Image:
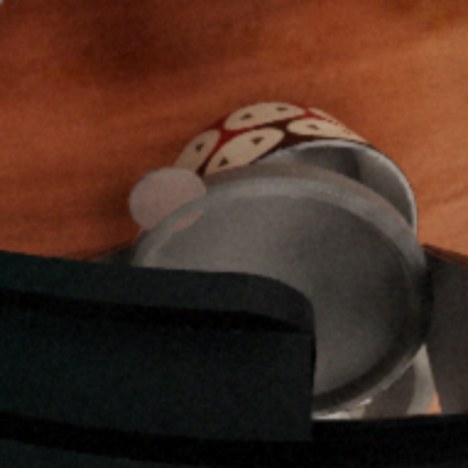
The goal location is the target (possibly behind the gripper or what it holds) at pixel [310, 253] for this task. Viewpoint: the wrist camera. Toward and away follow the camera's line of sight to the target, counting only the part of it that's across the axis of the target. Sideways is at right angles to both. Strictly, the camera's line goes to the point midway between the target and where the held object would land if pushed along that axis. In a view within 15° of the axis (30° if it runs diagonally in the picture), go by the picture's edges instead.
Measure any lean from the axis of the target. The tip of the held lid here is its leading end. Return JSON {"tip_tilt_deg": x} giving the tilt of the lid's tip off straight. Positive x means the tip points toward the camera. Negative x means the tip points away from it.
{"tip_tilt_deg": -12}
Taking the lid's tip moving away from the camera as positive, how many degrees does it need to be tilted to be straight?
-12°
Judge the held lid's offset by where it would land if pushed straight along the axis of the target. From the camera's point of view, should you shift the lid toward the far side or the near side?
The far side
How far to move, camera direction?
8.5 mm away from the camera.
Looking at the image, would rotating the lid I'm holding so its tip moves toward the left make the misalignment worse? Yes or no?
No
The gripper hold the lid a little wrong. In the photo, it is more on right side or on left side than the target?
Left side
